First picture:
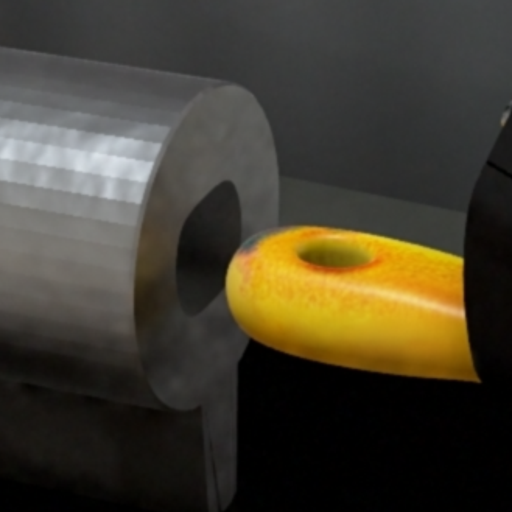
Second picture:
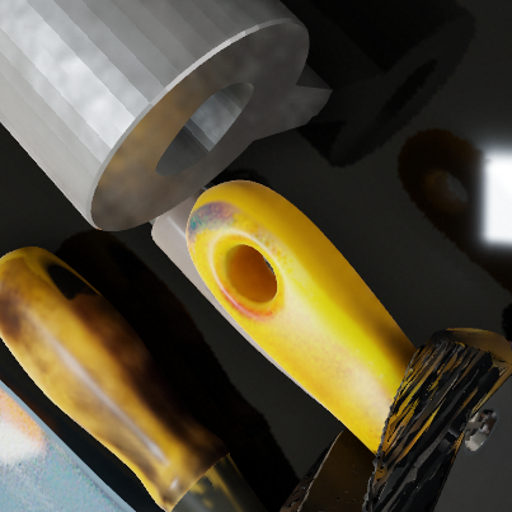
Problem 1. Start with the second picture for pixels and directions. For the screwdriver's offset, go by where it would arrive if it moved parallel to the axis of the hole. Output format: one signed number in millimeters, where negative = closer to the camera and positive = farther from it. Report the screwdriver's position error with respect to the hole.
2.7
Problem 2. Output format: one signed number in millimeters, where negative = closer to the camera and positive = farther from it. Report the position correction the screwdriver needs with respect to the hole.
-2.7
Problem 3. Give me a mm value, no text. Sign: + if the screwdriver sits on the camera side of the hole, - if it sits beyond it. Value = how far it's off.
-2.7
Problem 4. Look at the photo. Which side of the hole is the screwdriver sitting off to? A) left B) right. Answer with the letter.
A
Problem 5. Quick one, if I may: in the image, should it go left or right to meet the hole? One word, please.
right
